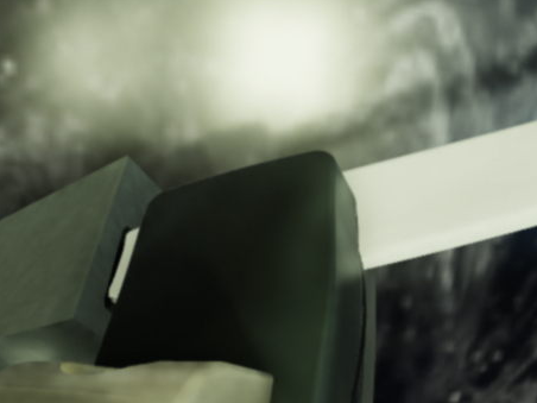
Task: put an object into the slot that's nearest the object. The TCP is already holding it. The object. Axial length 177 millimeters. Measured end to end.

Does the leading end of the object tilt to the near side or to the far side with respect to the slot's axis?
Near side
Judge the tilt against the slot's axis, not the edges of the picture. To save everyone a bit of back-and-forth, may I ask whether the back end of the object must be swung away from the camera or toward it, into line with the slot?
Toward
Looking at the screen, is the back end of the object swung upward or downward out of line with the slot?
downward
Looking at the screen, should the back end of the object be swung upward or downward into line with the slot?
upward
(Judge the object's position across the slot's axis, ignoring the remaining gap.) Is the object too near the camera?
Yes
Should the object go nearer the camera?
No
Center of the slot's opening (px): [125, 271]
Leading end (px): [125, 269]
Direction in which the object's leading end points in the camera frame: [-0.85, 0.25, 0.46]
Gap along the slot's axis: 5.4 mm
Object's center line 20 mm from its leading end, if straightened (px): [269, 217]
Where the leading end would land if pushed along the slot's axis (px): [94, 279]
